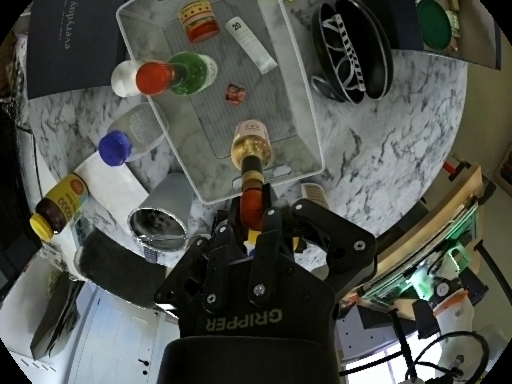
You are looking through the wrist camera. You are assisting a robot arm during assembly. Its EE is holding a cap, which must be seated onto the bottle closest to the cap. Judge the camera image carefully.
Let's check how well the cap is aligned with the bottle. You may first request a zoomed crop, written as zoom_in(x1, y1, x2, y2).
zoom_in(200, 150, 300, 250)
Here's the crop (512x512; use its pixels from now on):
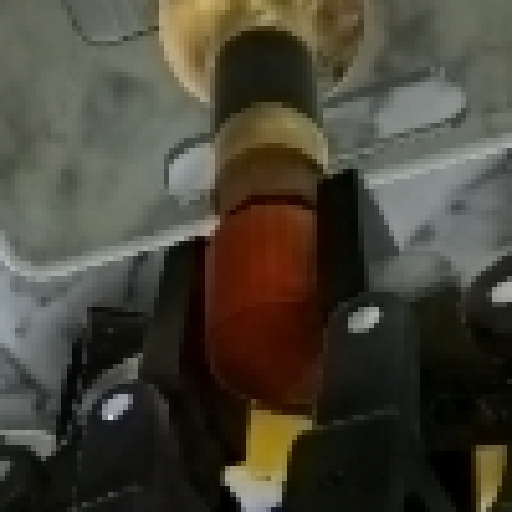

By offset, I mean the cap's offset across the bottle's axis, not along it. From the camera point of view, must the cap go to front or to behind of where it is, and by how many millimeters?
To front, 2.9 mm

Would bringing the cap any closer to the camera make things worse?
No

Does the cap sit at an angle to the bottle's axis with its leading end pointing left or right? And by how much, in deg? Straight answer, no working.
Right, 3 deg
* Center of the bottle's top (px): (275, 237)
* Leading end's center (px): (277, 259)
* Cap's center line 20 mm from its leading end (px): (275, 344)
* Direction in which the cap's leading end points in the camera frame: [0.01, -0.59, 0.81]
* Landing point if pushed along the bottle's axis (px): (276, 252)
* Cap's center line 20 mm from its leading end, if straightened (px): (281, 340)
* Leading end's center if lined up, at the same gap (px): (275, 245)
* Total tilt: 3 deg
